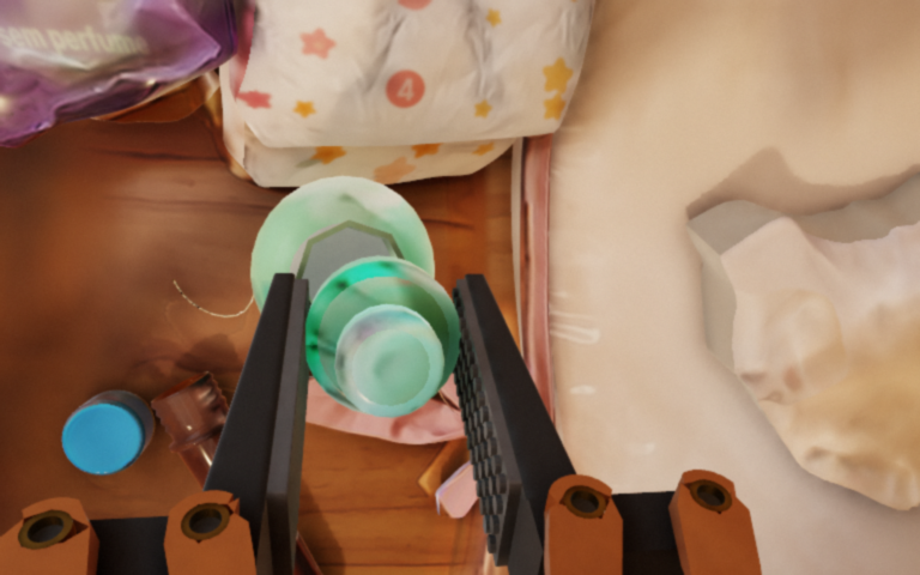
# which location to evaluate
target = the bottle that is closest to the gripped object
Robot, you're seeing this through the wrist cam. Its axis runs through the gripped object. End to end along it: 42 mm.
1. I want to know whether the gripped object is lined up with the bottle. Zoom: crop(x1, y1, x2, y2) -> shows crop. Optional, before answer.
crop(250, 120, 570, 440)
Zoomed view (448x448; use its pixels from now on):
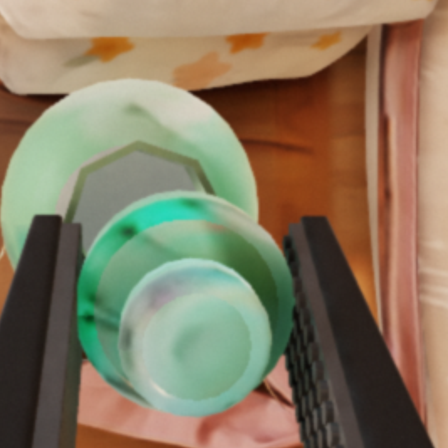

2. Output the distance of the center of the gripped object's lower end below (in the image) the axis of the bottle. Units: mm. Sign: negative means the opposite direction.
11.2

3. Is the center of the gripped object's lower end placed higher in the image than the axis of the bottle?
no

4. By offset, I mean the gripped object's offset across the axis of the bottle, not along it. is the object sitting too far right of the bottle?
yes

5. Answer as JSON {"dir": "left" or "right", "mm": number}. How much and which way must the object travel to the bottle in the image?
{"dir": "left", "mm": 5.7}

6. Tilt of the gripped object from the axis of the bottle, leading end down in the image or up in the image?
up

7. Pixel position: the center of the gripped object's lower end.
(182,289)

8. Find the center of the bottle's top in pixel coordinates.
(144,221)

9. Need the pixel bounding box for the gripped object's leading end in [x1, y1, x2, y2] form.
[80, 190, 281, 387]

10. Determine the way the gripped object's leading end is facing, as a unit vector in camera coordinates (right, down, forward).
[-0.16, -0.12, 0.98]

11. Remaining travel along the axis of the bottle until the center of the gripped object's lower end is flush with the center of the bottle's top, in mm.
Unclear when looking along the axis: probably 0 to 9 mm. A side view would help.

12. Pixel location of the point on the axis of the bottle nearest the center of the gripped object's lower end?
(147,224)

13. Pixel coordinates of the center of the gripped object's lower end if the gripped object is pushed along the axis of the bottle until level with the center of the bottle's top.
(178,285)

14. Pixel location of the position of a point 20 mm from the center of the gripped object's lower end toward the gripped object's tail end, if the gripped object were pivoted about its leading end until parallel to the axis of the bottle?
(196,306)
